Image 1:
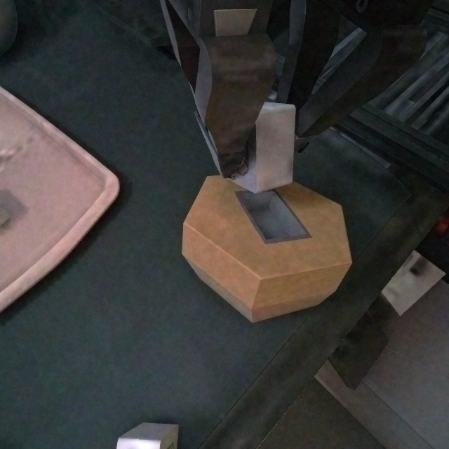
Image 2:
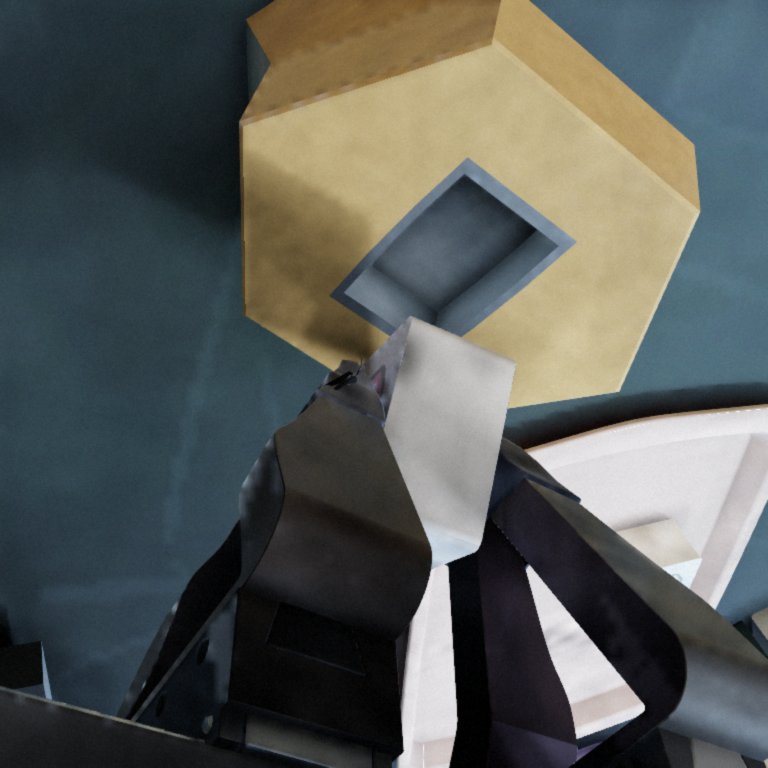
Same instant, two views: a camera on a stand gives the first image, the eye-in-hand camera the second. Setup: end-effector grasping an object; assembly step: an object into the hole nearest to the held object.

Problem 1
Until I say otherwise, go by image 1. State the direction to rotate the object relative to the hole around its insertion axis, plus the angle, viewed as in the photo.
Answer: clockwise, 10.3°
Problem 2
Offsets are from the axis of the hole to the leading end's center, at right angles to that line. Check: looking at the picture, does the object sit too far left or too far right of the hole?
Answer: Too far left
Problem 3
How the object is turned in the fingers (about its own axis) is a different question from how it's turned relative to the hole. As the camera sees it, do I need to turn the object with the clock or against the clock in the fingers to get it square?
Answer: with
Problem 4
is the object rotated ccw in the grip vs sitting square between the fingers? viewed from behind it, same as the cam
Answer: yes
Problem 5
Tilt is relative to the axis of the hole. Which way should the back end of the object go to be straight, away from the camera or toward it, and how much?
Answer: Toward the camera, 9.1 degrees.
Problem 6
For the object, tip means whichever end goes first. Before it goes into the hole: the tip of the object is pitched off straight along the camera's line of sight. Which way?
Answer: Toward the lens
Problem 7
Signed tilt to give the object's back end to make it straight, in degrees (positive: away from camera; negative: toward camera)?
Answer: -9.1°
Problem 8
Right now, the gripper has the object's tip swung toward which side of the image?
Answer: Right
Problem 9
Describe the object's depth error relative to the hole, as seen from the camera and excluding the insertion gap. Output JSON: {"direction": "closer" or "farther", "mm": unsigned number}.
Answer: {"direction": "farther", "mm": 7}
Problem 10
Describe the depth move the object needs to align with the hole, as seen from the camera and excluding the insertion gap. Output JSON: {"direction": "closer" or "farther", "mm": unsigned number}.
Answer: {"direction": "closer", "mm": 7}
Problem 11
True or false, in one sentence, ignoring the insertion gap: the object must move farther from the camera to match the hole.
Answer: False, it must not move farther from the camera.
